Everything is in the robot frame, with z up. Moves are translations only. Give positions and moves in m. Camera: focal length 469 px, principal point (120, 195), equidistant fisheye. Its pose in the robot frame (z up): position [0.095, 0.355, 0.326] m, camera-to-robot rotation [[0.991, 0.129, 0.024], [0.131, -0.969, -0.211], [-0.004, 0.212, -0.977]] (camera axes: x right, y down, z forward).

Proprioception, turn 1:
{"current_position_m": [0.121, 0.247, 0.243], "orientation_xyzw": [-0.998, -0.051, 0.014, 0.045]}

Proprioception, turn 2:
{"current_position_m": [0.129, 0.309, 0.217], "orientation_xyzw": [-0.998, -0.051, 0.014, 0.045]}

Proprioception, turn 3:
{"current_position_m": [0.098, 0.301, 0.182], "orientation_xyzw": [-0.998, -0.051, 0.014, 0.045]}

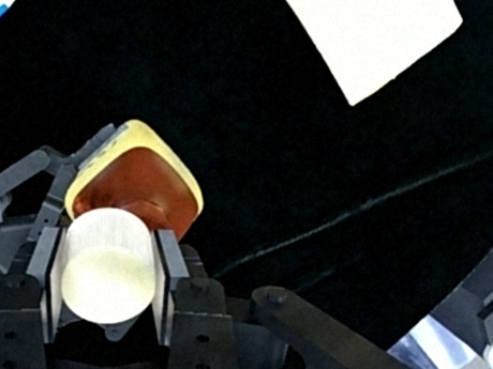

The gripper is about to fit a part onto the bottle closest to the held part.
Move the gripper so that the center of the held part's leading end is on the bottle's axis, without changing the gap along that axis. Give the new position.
[0.111, 0.300, 0.182]
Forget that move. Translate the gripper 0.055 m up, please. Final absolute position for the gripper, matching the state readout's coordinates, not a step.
[0.098, 0.301, 0.237]
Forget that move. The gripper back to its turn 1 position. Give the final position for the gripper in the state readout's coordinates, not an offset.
[0.121, 0.247, 0.243]
